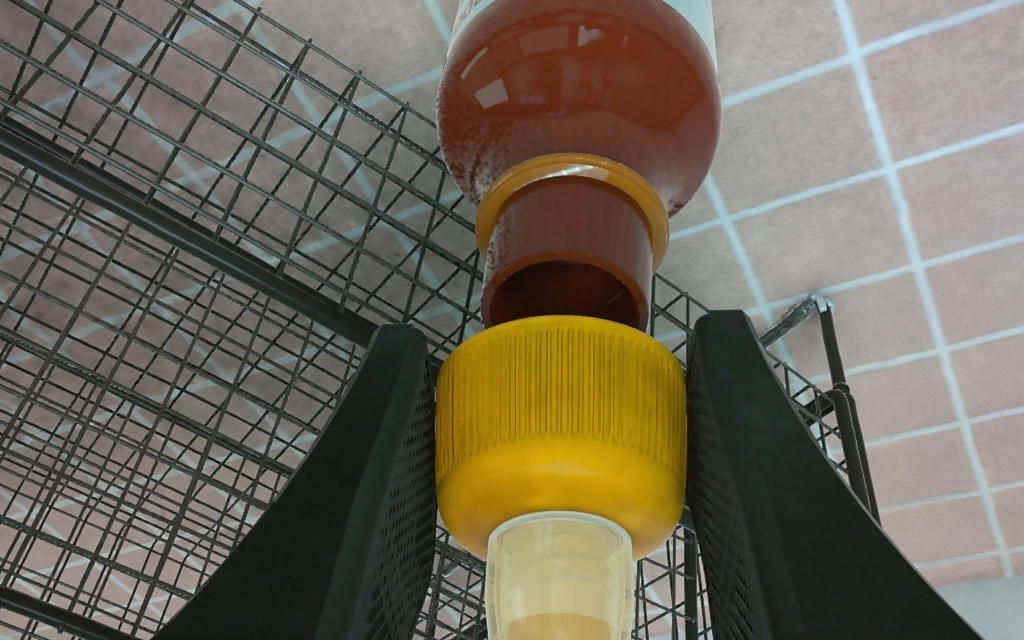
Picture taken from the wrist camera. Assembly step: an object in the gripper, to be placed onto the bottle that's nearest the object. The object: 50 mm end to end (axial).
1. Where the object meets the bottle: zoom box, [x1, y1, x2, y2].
[240, 10, 870, 640]
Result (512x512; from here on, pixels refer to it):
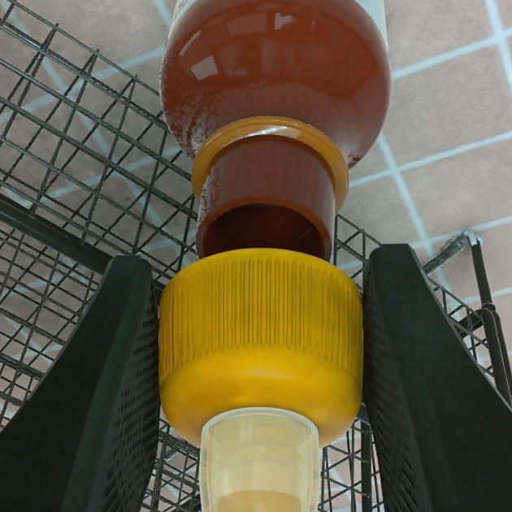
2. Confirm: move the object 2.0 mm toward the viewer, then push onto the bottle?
No. That move goes the wrong way. Tilt the object's back end 4° to the left and 9° toward the viewer, pivoting on its leading end. Shift the object 2.0 mm away from the viewer. Then guide it straight on.
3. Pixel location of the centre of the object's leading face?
(260, 307)
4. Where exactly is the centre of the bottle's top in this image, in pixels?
(263, 249)
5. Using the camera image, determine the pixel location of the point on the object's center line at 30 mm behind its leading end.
(261, 487)
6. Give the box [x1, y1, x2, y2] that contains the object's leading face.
[160, 246, 362, 357]
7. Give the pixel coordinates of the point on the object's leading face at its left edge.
(160, 305)
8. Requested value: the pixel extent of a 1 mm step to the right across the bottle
5.7
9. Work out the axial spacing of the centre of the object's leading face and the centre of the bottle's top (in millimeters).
15.5 mm
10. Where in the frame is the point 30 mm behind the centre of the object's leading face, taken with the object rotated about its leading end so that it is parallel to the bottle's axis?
(248, 471)
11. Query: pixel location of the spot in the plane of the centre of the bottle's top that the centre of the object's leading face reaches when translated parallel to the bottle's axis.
(265, 241)
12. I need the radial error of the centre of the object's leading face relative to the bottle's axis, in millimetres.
2.0 mm
